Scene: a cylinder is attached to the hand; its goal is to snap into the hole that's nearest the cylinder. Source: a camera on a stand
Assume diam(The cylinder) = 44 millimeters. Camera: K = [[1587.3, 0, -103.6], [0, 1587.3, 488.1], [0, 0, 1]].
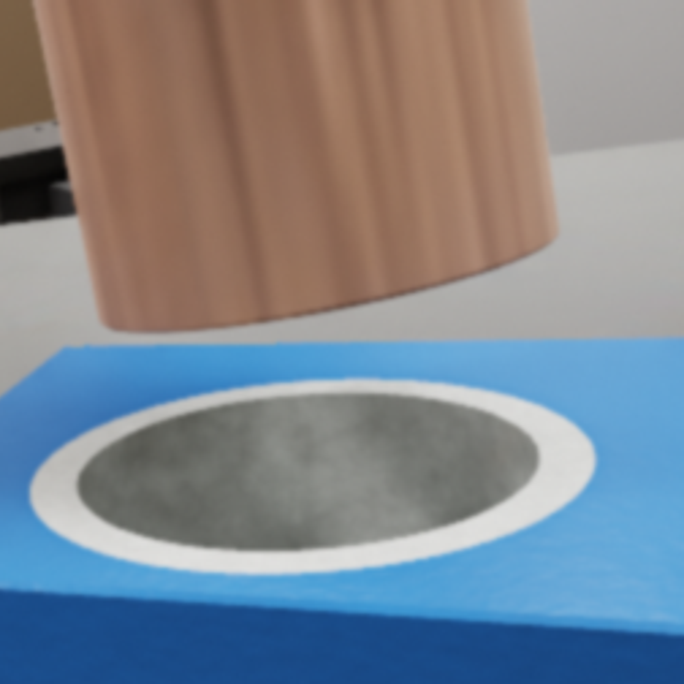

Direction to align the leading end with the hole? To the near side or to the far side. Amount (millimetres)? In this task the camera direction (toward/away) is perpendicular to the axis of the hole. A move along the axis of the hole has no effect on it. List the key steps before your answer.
Leading end at (320, 276), hole at (299, 462)
Gap along the axis ≈ 18.3 mm
Pushed straight in, it lands at (331, 451)
Its miss has a component of 8.9 px to the far side
Scale that way ≈ 3.35 px/mm
Offset = 8.9 / 3.35 = 2.7 mm
=> 2.7 mm to the near side

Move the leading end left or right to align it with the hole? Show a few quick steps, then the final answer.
Leading end at (320, 276), hole at (299, 462)
Gap along the axis ≈ 18.3 mm
Pushed straight in, it lands at (331, 451)
Its miss has a component of 32.5 px right
Scale that way ≈ 10.15 px/mm
Offset = 32.5 / 10.15 = 3.2 mm
=> Left

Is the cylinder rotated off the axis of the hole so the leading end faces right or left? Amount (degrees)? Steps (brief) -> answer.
Leading end at (320, 276)
20 mm back along its center line: (284, 72)
If it were straight, that would be at (307, 70)
The difference has a component of 22.4 px left
At about 10.9 px/mm, that's 22.4 / 10.9 = 2.1 mm
Its top leans asin(2.1 / 20) = 6° that way, so its leading end points right
=> 6° right

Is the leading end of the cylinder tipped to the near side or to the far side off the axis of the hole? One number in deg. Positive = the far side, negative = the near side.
-6

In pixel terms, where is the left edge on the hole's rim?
(78, 477)

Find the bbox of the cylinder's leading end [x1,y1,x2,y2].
[99, 224, 560, 334]

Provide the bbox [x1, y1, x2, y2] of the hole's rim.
[78, 392, 538, 550]

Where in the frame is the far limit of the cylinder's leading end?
(318, 248)

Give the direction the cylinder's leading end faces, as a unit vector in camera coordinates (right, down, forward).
[0.23, 0.95, 0.22]

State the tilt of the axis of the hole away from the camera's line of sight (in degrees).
70

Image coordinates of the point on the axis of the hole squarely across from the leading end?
(287, 286)

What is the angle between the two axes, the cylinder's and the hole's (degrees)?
8
